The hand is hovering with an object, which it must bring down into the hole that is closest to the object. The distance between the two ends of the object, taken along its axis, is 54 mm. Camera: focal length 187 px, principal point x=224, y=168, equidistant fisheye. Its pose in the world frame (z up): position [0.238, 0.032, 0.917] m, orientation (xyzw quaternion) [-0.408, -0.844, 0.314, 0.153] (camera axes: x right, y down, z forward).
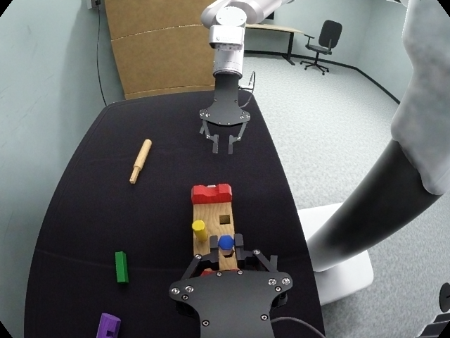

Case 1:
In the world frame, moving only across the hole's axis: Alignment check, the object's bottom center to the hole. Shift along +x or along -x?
-x
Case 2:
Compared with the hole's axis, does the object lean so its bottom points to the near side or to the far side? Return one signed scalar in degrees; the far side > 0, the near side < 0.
9
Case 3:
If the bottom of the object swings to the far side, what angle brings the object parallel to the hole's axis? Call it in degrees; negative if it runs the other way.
-9
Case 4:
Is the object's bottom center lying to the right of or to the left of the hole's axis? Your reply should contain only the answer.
Left
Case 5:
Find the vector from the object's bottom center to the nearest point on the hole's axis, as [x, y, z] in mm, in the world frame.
[-3.4, 1.2, 0.0]
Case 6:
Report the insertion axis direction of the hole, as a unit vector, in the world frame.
[0.00, 0.00, -1.00]
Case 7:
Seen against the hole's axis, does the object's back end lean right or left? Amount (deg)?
1° right
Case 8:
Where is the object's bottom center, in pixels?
x=225, y=249
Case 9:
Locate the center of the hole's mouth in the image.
x=227, y=252
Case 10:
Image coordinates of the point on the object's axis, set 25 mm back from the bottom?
x=225, y=246
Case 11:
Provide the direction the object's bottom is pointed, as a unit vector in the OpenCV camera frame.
[0.00, 0.53, 0.85]
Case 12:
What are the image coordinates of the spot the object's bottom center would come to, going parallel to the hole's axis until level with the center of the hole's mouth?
x=225, y=253
